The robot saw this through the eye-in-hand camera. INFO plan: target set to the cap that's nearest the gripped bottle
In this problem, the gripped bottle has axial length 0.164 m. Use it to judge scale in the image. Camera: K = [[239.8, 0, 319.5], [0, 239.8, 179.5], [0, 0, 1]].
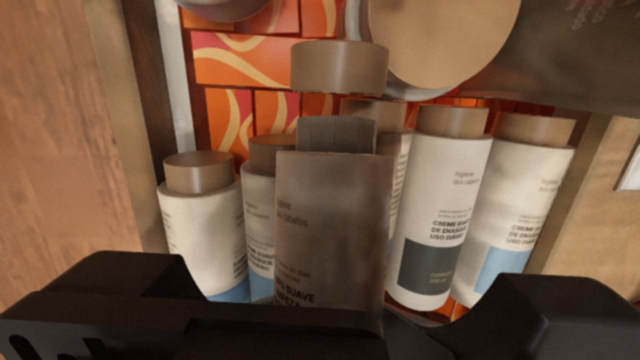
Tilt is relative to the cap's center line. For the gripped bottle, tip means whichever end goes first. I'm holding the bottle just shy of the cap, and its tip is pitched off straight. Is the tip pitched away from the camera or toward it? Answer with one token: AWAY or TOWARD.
AWAY
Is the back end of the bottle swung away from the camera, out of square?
No
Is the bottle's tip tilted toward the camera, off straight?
No.
